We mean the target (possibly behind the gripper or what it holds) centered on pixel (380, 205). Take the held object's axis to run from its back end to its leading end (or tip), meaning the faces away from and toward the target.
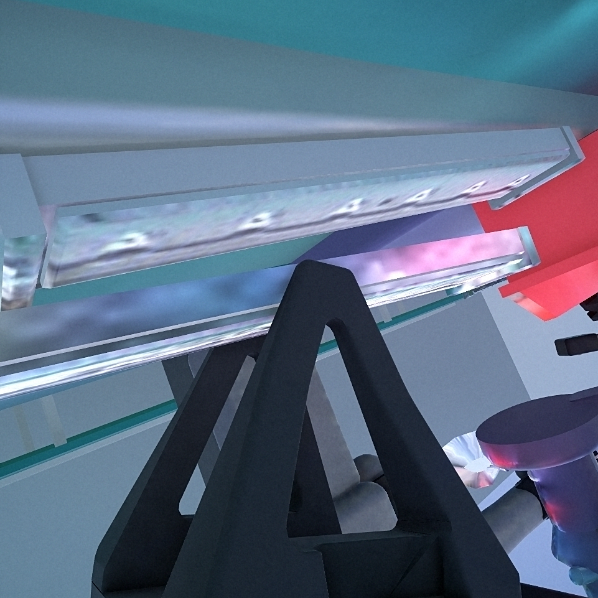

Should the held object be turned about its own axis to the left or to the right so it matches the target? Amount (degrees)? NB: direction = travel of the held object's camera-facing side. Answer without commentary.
Right, 1°
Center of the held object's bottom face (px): (277, 283)
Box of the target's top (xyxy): [41, 155, 572, 292]
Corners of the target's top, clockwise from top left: (59, 221), (572, 155), (499, 199), (41, 292)
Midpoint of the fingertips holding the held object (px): (286, 287)
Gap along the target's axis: 9.7 mm
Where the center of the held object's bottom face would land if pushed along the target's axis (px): (264, 251)
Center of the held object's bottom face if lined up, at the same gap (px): (394, 236)
